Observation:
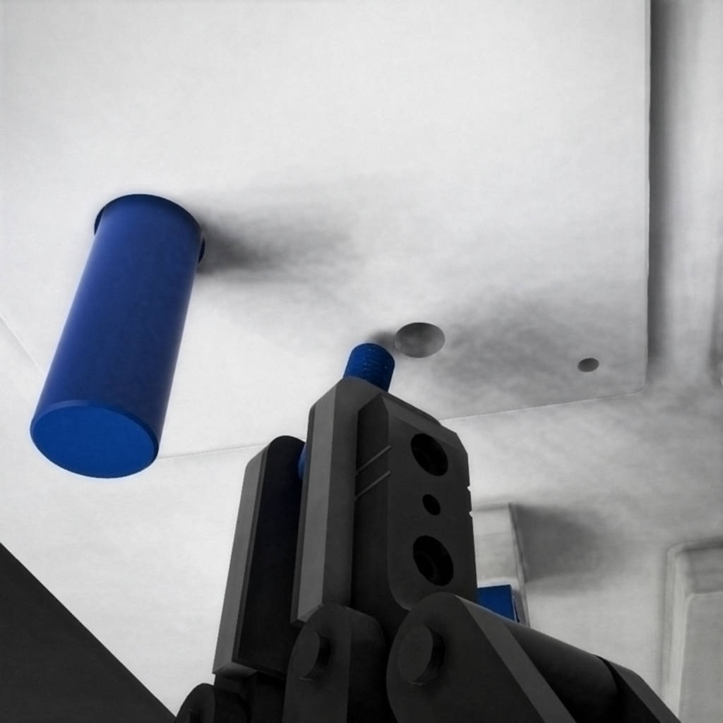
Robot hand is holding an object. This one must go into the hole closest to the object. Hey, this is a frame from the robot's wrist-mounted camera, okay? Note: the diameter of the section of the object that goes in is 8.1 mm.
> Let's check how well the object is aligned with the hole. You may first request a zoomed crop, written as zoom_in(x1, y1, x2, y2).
zoom_in(230, 250, 480, 500)
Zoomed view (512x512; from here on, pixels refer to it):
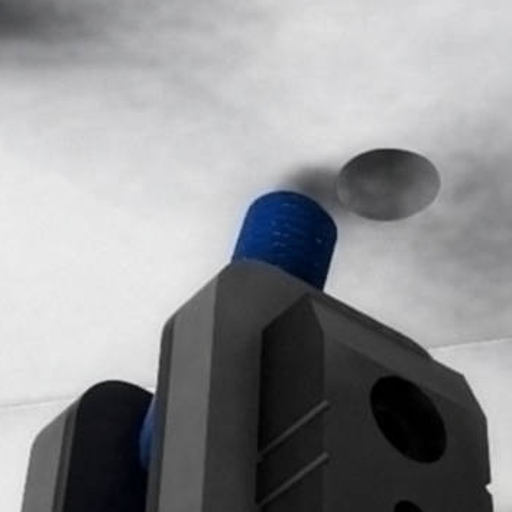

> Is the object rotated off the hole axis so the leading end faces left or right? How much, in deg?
right, 10°

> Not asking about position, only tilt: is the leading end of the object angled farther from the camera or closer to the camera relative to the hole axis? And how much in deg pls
farther, 8°

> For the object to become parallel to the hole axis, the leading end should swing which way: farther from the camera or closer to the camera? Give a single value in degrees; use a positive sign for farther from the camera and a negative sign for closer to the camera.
-8

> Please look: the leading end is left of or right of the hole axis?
left

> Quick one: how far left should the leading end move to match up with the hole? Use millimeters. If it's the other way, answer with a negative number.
-8.4

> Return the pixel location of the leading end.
[291, 226]

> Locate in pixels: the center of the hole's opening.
[388, 186]

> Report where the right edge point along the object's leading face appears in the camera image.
[339, 230]

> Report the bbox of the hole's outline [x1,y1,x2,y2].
[337, 149, 439, 220]

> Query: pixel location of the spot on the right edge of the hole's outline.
[439, 184]

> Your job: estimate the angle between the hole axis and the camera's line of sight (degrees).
46°

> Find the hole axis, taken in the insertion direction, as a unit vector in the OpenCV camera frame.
[0.01, -0.73, 0.68]

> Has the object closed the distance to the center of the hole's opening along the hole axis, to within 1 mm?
no

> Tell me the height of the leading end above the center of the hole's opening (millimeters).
4.7 mm

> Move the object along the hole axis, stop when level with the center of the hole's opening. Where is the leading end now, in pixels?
[291, 186]

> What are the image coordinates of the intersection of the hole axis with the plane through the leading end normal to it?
[390, 225]
